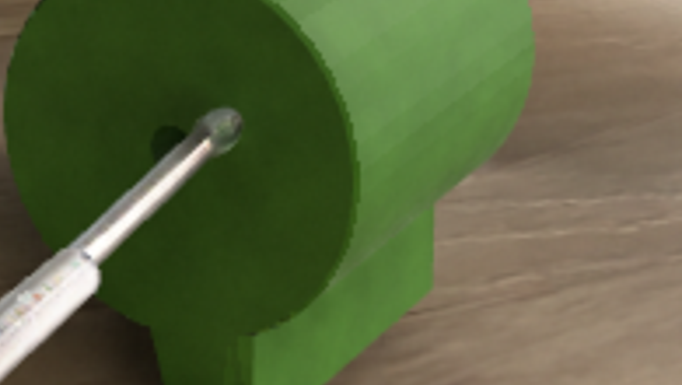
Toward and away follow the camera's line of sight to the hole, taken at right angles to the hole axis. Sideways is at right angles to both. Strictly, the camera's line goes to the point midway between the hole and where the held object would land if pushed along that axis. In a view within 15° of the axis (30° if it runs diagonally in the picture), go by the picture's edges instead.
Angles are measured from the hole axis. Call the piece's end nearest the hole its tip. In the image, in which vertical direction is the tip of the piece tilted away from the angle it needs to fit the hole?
Up
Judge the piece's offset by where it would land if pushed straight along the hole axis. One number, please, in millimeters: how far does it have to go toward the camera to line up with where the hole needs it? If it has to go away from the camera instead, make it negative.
-7.7 mm
